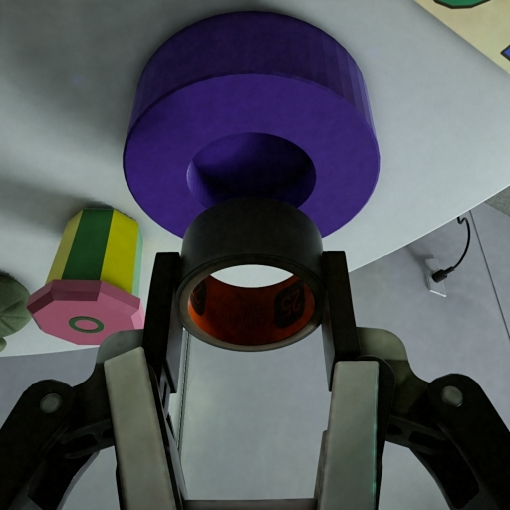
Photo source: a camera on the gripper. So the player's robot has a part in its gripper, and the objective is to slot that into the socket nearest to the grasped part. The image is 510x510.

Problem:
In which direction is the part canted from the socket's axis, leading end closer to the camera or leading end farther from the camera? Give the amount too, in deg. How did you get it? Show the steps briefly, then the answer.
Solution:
Leading end at (252, 250)
20 mm back along its center line: (252, 295)
If it were straight, that would be at (252, 301)
The difference has a component of 5.8 px closer to the camera
At about 1.65 px/mm, that's 5.8 / 1.65 = 3.5 mm
Its rear end leans asin(3.5 / 20) = 10° that way, so its leading end points farther from the camera
Answer: Farther, 10 degrees
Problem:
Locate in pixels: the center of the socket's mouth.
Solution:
(251, 181)
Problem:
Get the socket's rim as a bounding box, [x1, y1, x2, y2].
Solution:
[186, 132, 316, 220]
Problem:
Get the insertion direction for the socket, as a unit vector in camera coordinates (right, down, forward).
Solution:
[0.00, -0.82, 0.58]
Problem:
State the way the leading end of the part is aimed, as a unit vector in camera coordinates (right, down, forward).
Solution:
[0.00, -0.70, 0.71]
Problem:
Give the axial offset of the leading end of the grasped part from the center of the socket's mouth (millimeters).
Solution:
31.6 mm
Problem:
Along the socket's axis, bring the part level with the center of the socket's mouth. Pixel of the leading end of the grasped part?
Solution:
(252, 180)
